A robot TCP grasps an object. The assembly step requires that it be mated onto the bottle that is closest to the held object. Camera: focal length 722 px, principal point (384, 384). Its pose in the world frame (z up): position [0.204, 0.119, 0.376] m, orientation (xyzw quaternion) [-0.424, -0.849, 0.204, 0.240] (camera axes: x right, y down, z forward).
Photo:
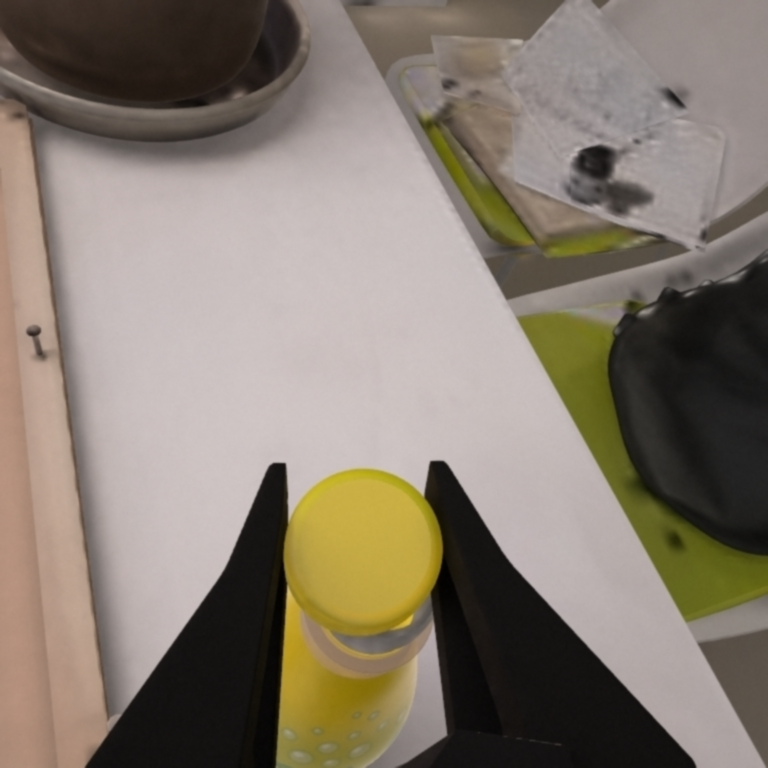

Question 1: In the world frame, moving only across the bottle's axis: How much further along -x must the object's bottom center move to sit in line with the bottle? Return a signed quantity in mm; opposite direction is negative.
4.3

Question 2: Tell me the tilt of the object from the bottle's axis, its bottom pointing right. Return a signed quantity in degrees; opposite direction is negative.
8

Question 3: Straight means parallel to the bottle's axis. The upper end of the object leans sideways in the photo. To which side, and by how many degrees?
Left, 8°

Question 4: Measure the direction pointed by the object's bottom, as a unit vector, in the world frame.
[-0.27, -0.01, -0.96]

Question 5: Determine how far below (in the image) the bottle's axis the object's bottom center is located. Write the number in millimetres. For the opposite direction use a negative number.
-0.3

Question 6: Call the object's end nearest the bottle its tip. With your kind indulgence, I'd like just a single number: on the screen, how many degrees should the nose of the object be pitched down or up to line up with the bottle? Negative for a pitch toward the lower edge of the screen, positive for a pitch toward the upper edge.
-14°

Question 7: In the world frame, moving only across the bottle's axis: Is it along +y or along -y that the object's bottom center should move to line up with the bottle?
+y

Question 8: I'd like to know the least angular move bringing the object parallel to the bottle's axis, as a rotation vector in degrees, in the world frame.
[1, -16, 0]

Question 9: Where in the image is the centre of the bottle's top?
(384, 580)

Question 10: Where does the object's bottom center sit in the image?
(359, 556)

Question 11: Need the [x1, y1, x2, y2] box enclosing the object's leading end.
[284, 483, 433, 635]

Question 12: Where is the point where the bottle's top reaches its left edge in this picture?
(327, 576)

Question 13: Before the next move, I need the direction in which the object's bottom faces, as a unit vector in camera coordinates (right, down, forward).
[-0.09, 0.35, 0.93]

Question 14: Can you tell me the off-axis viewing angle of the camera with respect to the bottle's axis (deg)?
23°

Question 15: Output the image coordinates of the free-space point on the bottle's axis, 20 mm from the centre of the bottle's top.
(408, 547)

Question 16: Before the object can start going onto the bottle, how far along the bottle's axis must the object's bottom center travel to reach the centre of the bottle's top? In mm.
11.9 mm

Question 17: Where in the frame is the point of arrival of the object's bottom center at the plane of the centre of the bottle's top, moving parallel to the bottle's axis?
(348, 576)

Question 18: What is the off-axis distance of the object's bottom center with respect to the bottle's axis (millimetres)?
8.4 mm
